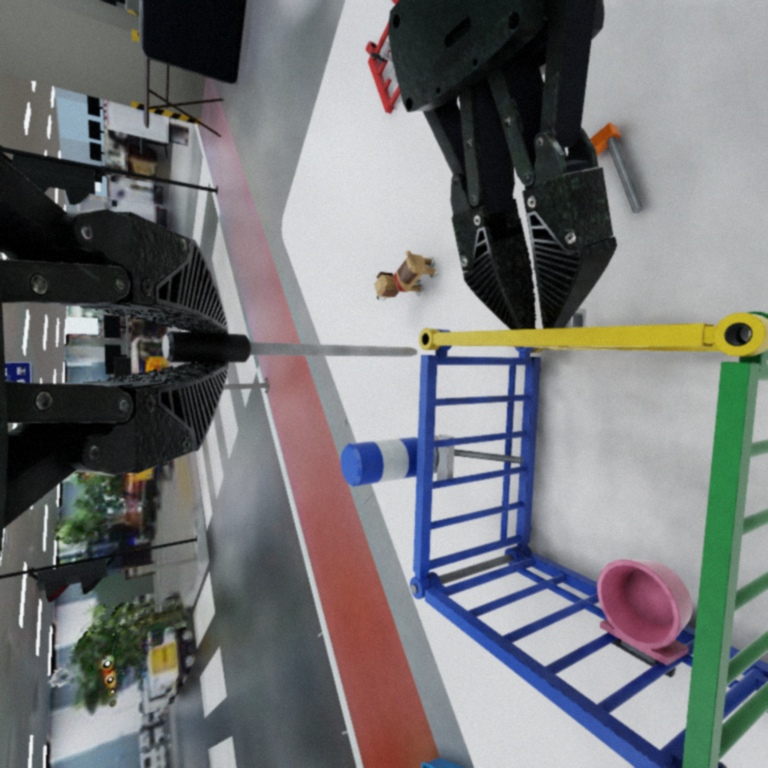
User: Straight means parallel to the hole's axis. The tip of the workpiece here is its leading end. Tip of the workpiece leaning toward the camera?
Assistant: No

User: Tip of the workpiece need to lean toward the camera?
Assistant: Yes

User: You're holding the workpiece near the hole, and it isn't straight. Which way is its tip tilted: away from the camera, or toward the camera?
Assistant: away

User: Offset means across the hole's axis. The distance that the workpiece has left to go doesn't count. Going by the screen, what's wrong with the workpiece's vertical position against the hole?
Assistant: It's low

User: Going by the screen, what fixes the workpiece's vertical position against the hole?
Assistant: Bring it higher

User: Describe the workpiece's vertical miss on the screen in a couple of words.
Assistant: Too far down

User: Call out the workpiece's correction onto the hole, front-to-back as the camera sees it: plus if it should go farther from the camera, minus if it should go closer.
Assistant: +2 mm
